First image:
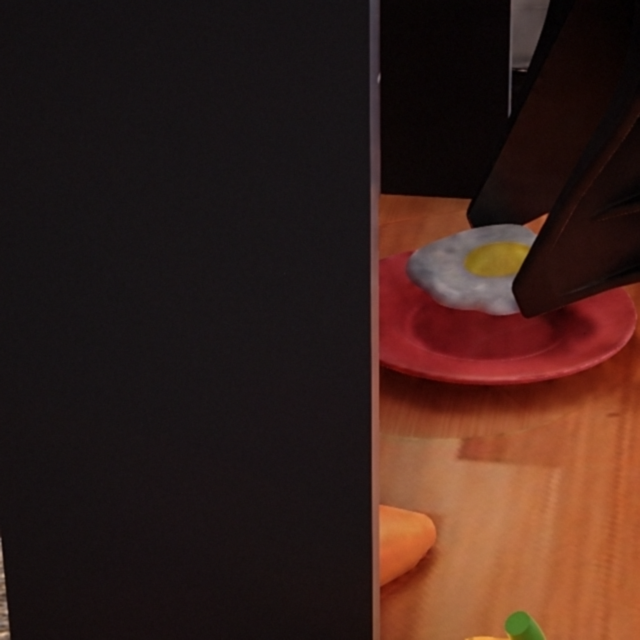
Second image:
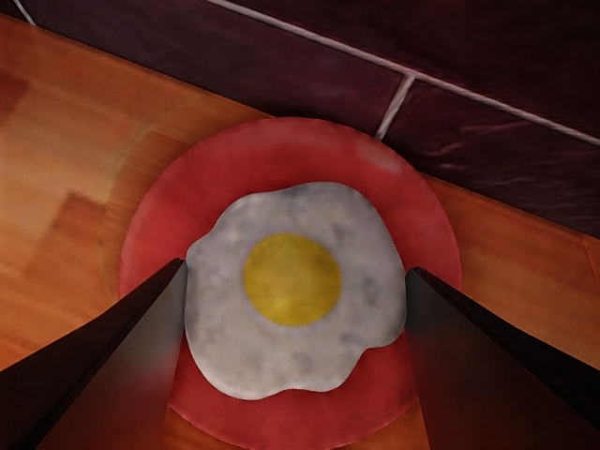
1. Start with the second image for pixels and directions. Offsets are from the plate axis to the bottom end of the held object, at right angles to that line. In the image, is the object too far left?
Yes
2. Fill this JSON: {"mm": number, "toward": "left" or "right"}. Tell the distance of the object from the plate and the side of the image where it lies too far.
{"mm": 2, "toward": "left"}
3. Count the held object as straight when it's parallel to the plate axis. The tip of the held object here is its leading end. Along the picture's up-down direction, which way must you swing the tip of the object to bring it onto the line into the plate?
Upward
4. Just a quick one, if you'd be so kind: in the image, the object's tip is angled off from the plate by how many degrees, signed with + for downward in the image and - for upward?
+4°
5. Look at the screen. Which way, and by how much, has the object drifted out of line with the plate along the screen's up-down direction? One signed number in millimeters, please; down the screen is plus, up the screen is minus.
+5 mm
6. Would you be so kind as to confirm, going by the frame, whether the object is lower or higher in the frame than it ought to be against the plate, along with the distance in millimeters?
Lower, 5 mm
